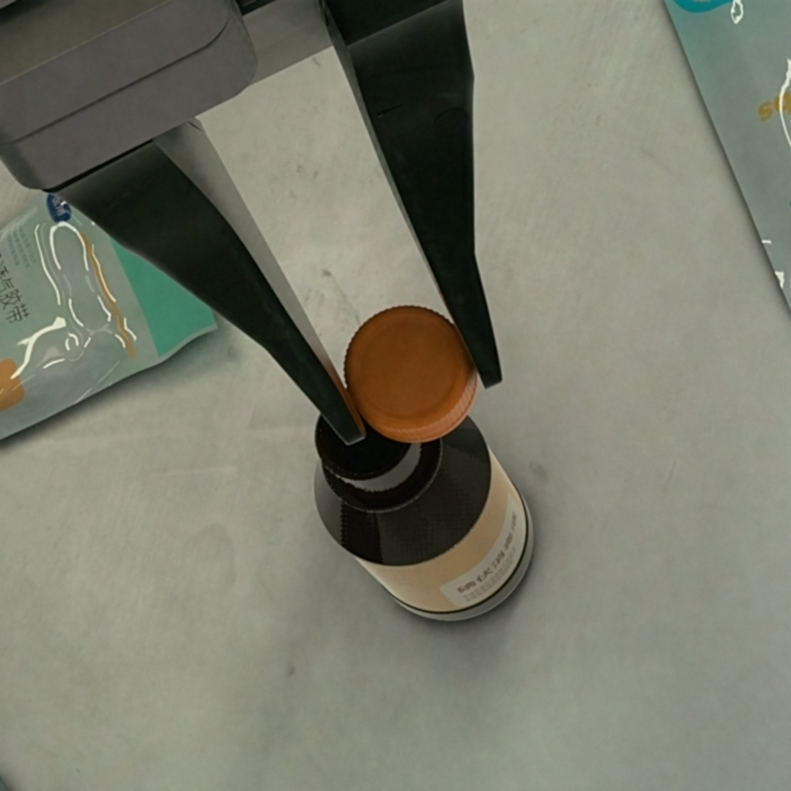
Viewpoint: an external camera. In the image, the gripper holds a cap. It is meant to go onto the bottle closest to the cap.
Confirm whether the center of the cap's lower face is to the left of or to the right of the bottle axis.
right

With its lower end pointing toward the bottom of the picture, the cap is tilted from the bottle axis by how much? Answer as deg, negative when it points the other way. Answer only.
-10.3

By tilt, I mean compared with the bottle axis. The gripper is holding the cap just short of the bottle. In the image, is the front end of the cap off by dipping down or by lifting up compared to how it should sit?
up

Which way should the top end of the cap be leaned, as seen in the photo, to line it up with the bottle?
Left

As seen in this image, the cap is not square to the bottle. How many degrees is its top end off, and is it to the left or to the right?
6.4 degrees, to the right

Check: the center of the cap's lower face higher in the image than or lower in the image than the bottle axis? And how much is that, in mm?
higher, 10 mm
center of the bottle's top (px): (363, 430)
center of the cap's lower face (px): (415, 379)
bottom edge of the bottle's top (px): (363, 480)
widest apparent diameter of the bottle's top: 104 px
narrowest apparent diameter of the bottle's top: 94 px
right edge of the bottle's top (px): (414, 426)
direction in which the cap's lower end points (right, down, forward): [0.13, 0.18, 0.98]
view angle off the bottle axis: 24.7 degrees
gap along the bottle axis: 3 mm
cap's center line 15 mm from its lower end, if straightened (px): (398, 356)
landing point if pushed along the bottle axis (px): (418, 384)
